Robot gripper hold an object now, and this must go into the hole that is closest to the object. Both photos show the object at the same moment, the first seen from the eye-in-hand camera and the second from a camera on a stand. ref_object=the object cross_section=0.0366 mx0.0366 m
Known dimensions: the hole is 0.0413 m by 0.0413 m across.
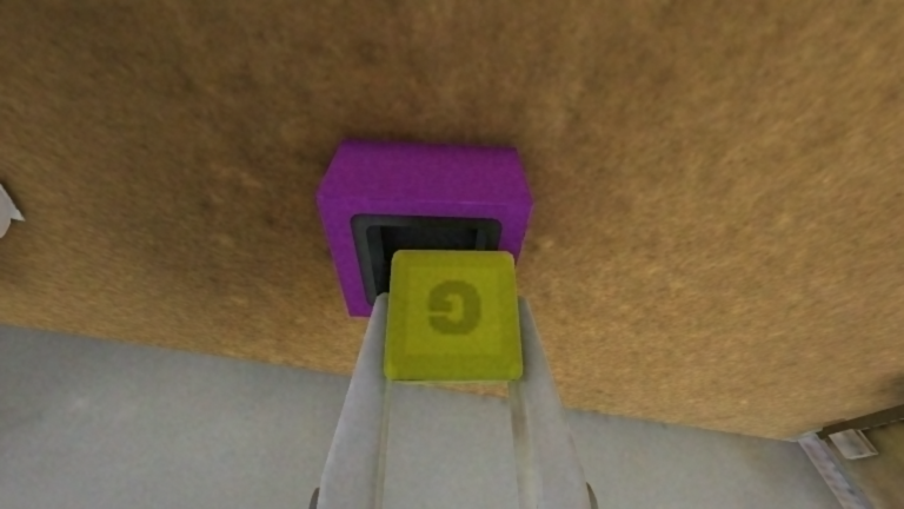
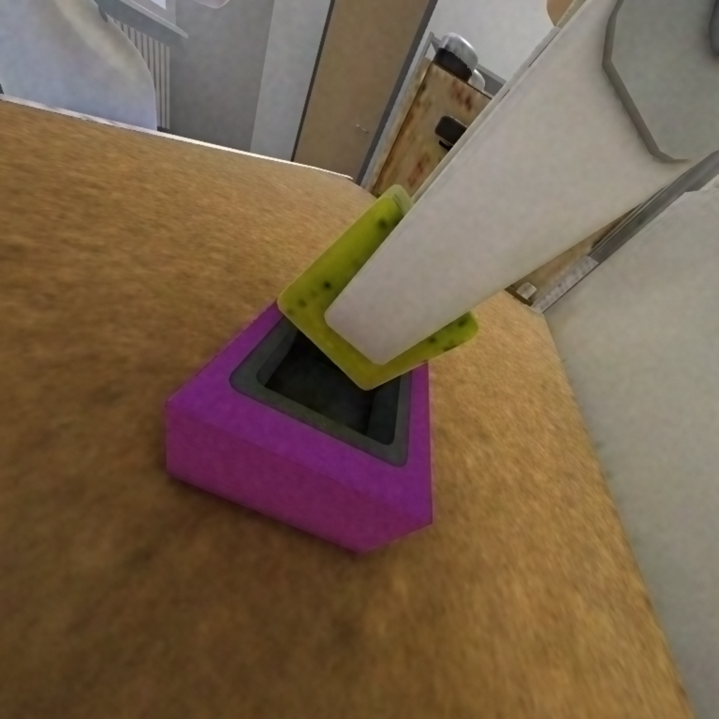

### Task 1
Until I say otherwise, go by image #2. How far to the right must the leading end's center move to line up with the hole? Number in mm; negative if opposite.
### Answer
+9.1

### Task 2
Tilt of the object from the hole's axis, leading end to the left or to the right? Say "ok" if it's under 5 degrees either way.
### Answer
left

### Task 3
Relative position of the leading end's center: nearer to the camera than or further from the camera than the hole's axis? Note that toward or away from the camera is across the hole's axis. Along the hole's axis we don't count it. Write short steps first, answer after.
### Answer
Image #2: leading end at [337, 322], hole at [344, 366]
Image #1: leading end at [451, 269], hole at [426, 268]
Let g be the gap along the axis, d the offset away from image #2's camera, and s the offset to the right in image #2
s ≈ -9.1 mm
In image #2 it looks 10.8 mm out along the axis: 0.76 g + 0.65 d + 0.05 s = 10.8
In image #1 it looks 8.5 mm across the axis (right is positive): 1.0 d - 0.02 s = 8.5
Solving: g = 7.7 mm, d = 8.3 mm
Final answer: further
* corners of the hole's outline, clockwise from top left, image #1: [364, 224], [488, 229], [475, 303], [377, 300]
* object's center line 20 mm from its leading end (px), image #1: [451, 327]
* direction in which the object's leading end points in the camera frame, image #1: [0.00, -0.92, 0.39]
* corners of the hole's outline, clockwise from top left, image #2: [308, 306], [402, 358], [393, 449], [250, 380]
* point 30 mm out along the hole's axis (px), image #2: [393, 290]
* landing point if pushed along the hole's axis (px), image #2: [328, 339]
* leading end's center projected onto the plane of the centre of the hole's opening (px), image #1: [451, 253]

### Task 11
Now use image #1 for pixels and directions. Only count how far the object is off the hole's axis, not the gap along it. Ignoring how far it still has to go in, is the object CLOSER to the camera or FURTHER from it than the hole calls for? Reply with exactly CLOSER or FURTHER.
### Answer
CLOSER

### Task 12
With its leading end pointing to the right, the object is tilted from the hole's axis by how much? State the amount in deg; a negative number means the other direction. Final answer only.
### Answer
-1
